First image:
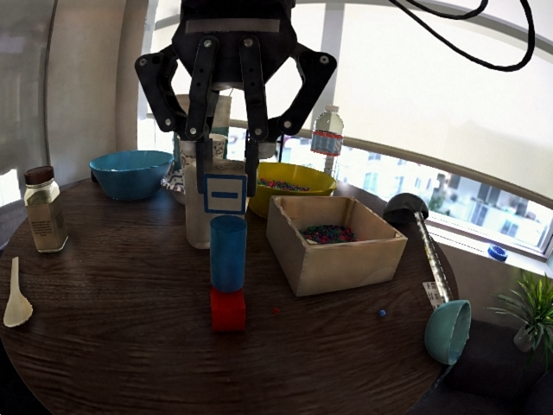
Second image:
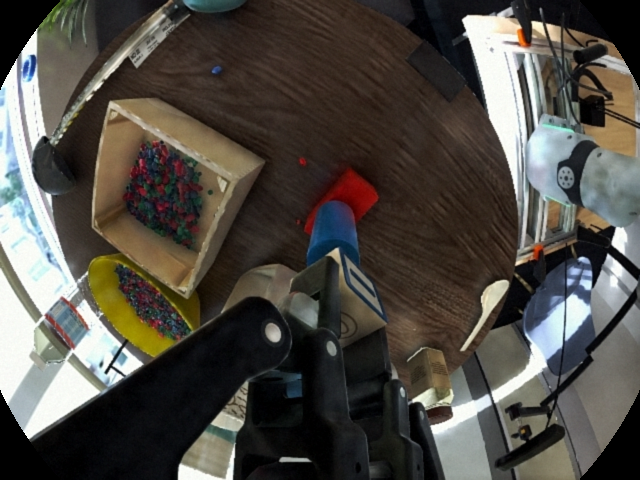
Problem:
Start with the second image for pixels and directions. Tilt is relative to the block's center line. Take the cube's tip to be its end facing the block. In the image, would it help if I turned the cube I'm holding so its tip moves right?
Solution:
Yes
